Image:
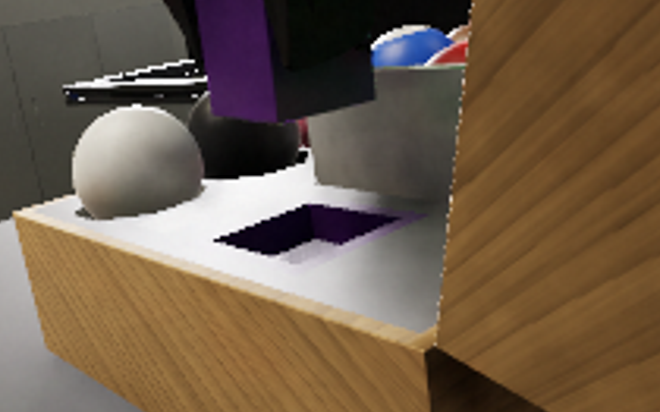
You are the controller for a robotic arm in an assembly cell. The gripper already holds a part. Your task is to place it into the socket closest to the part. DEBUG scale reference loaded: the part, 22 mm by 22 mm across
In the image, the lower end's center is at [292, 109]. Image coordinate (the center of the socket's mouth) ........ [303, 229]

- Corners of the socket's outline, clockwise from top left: [208, 240], [309, 202], [402, 218], [296, 264]
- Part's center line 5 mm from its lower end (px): [289, 81]
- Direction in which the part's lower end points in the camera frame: [0.12, 0.96, 0.25]

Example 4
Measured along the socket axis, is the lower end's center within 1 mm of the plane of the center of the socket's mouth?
No
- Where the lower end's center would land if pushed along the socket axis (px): [309, 219]
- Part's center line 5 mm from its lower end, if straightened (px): [288, 81]

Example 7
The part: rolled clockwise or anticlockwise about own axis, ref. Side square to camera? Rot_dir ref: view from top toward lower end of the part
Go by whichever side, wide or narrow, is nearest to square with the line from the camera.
Anticlockwise

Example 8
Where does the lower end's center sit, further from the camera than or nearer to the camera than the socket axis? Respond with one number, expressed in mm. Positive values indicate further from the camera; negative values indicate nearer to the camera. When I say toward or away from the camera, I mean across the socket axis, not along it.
5.8

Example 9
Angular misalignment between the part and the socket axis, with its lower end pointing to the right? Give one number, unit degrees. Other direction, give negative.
-2

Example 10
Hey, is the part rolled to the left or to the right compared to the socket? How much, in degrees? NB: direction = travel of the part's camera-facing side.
Left, 3 degrees
